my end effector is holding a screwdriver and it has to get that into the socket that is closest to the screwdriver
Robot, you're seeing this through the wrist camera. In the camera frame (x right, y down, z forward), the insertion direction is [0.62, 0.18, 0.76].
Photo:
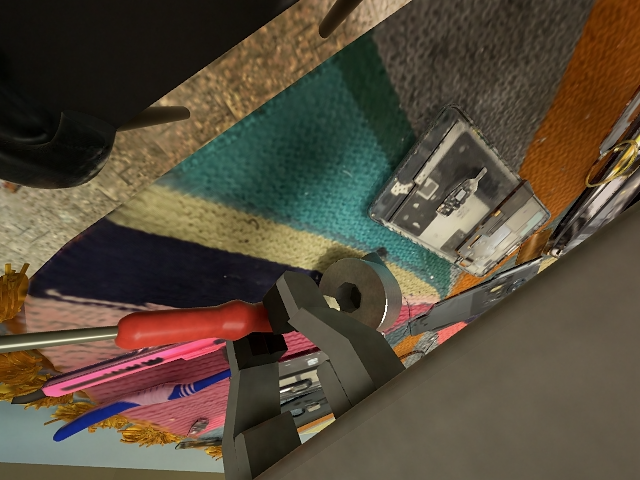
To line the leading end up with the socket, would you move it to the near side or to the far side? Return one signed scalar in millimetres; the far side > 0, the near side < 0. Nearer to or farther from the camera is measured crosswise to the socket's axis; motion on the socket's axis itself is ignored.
-6.0
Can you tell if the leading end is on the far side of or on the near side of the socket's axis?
far side
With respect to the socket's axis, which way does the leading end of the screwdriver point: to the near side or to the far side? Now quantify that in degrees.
3° to the far side
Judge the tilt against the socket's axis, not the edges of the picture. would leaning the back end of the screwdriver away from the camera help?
yes
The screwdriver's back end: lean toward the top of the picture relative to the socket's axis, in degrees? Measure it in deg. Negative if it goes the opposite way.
1
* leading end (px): [328, 309]
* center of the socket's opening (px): [347, 297]
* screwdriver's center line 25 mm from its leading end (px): [300, 312]
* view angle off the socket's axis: 31°
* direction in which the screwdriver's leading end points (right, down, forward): [0.58, 0.20, 0.79]
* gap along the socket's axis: 13.2 mm
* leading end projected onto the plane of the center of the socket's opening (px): [341, 307]
